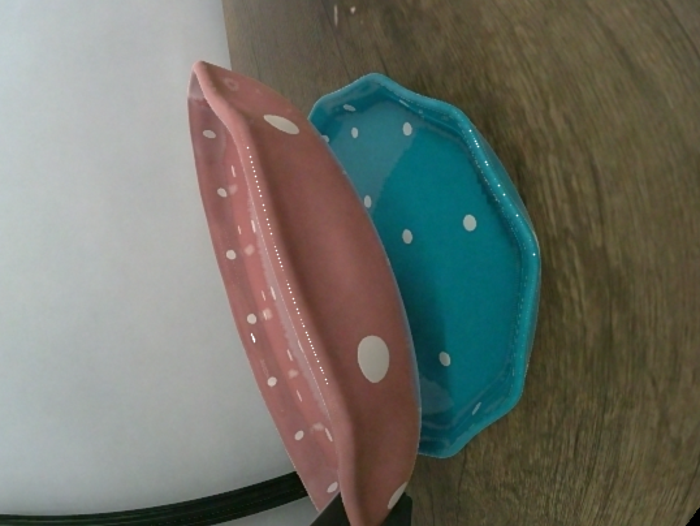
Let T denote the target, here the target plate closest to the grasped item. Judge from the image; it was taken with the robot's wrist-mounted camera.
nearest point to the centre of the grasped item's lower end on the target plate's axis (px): [287, 292]
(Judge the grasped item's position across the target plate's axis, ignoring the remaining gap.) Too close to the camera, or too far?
Too close.
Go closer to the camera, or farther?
Farther.
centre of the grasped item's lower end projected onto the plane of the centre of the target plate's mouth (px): [371, 281]
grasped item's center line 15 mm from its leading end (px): [266, 309]
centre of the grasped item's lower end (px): [298, 298]
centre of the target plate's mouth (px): [357, 277]
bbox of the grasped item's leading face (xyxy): [239, 90, 424, 483]
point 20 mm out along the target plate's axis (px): [323, 285]
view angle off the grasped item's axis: 76 degrees
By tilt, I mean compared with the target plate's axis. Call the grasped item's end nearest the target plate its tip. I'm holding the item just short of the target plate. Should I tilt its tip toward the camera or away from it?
Away from the camera.
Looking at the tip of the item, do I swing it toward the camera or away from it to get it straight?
Away
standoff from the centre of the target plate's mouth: 39.2 mm
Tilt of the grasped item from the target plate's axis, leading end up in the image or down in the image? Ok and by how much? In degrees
7 degrees up
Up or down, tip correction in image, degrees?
Down 7°
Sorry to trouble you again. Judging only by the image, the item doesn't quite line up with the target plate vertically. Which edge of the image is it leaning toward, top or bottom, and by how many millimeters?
Bottom, 3.5 mm
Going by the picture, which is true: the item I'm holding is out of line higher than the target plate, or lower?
lower
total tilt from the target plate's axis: 11 degrees
